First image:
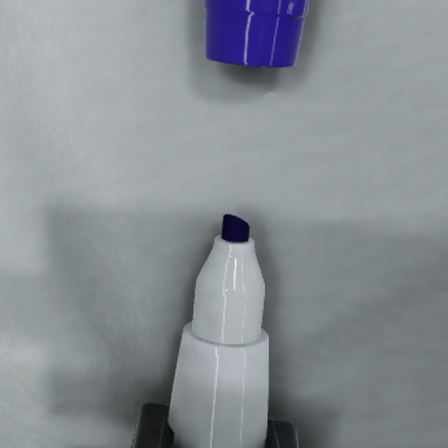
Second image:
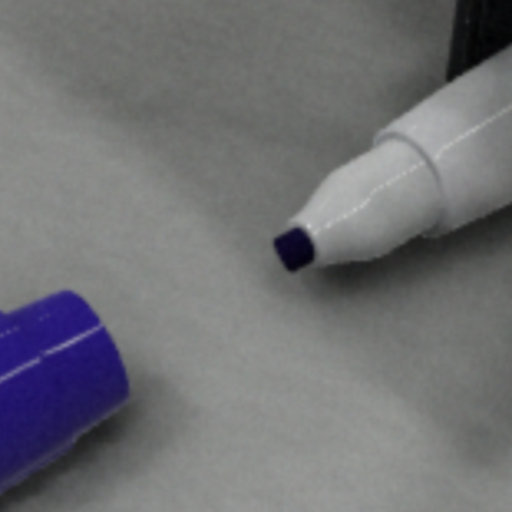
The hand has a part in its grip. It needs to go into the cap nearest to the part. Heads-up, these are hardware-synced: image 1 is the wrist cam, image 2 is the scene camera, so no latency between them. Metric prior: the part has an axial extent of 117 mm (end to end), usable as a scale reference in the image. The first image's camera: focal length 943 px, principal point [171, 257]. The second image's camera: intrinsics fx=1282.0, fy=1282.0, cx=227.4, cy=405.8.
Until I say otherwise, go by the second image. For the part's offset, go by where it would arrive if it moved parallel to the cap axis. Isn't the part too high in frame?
No
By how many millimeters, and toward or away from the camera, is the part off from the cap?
1 mm away from the camera.
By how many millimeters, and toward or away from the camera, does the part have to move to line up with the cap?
1 mm toward the camera.
